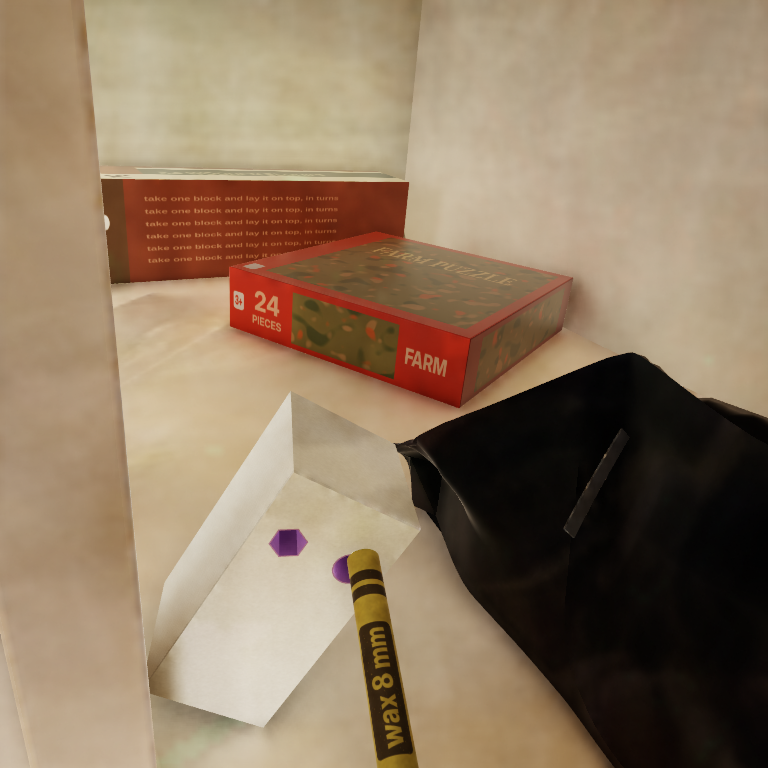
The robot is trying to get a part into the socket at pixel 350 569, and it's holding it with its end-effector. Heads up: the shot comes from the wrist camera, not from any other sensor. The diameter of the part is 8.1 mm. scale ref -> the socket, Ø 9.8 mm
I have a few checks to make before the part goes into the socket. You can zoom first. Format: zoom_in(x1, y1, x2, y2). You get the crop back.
zoom_in(240, 470, 510, 740)
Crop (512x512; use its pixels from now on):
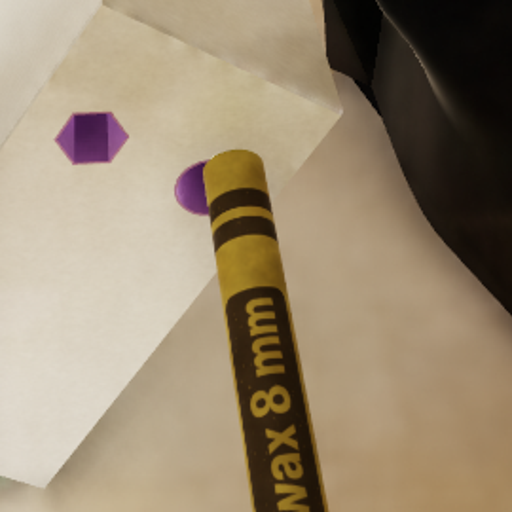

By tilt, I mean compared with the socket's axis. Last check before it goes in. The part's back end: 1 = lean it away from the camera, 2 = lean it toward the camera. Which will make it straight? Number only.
2

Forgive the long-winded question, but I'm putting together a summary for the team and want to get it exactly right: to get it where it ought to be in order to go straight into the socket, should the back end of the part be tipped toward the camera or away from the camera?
Toward

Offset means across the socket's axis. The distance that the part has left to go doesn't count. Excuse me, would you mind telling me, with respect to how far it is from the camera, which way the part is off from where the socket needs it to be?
Too near the camera

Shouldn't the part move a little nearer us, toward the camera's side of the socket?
No

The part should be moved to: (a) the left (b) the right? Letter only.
a

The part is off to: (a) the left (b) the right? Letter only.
b
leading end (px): (232, 165)
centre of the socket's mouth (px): (210, 188)
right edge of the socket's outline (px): (243, 182)
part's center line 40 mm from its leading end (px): (284, 477)
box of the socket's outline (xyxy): [177, 161, 243, 213]
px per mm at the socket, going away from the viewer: 5.3
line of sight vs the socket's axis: 42.0°
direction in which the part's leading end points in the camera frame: [-0.17, -0.65, 0.74]
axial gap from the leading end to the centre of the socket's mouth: 12.4 mm
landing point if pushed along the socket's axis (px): (222, 107)
